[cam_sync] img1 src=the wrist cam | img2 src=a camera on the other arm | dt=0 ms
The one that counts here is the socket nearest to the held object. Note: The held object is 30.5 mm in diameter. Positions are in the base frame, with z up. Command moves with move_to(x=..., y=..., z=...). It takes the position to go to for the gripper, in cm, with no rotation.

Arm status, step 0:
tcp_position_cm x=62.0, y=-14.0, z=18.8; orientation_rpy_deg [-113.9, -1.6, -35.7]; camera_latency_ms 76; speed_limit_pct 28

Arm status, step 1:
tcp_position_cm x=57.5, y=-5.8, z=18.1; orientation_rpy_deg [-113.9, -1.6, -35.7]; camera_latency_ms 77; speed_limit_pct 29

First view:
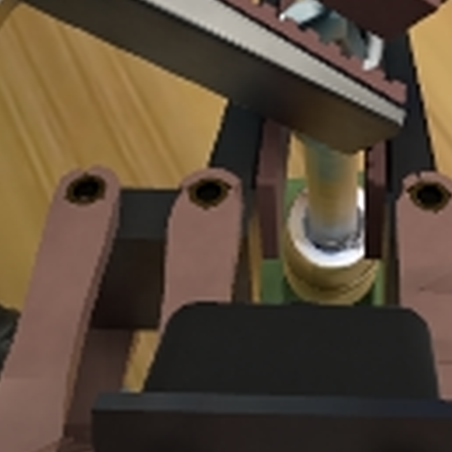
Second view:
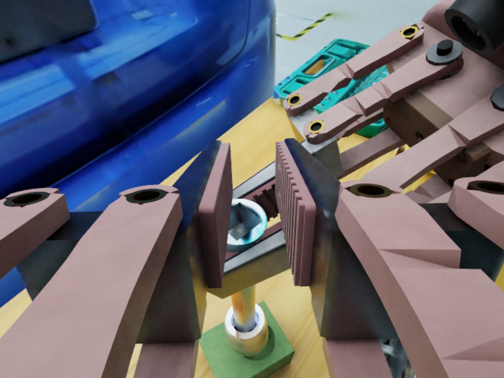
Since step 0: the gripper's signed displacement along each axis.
x=-4.5, y=8.2, z=-0.7
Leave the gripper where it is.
move_to(x=57.5, y=-5.8, z=18.1)
